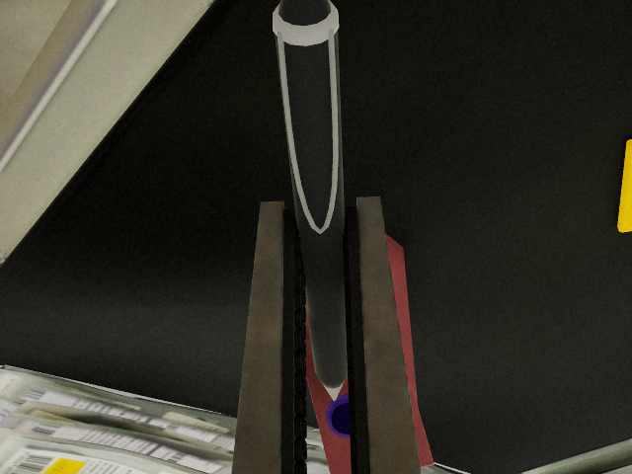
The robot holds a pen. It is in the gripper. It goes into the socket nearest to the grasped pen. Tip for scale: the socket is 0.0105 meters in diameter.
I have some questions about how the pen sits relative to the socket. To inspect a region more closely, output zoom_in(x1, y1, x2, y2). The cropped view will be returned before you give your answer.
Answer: zoom_in(230, 310, 370, 450)
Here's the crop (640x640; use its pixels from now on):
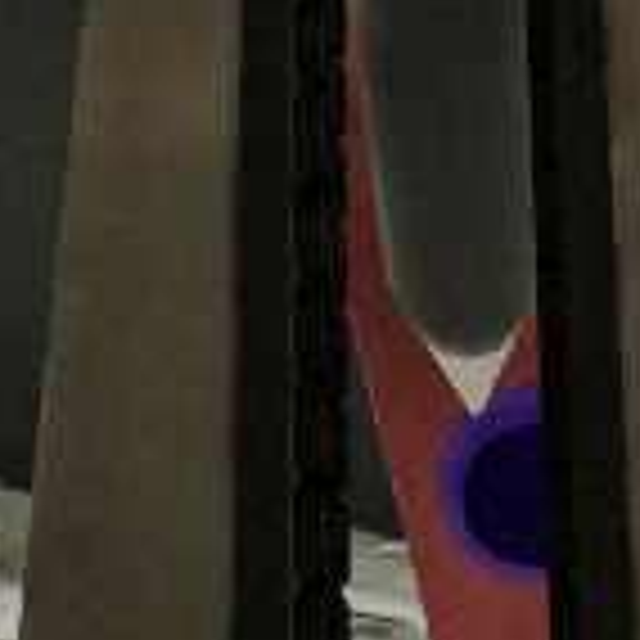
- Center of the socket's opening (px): (534, 483)
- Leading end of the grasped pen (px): (476, 408)
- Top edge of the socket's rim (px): (533, 400)
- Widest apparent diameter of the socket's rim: 167 px
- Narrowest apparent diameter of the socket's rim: 159 px
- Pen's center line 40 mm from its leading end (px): (451, 91)
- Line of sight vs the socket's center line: 3 deg
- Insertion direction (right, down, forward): [0.05, 0.29, 0.96]
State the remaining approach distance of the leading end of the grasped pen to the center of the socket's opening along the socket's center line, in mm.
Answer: Can't tell exactly from nearly end-on: roughly 0 to 16 mm. A look from the side would settle it.
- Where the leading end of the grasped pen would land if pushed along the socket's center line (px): (478, 417)
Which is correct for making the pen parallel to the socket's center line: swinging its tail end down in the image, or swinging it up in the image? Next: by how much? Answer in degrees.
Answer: Down, 20 deg
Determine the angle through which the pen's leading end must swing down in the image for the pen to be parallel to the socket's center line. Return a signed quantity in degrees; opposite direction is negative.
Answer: -20
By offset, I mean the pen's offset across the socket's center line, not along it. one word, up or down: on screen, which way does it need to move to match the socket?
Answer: down
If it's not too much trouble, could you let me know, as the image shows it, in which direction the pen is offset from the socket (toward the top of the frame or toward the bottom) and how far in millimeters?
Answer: Toward the top of the frame, 4.2 mm
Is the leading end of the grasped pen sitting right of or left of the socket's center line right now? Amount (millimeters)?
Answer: Left, 3.5 mm
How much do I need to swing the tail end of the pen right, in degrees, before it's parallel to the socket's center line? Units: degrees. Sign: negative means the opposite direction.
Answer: 1
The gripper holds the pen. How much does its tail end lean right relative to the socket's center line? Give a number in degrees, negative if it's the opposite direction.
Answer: -1
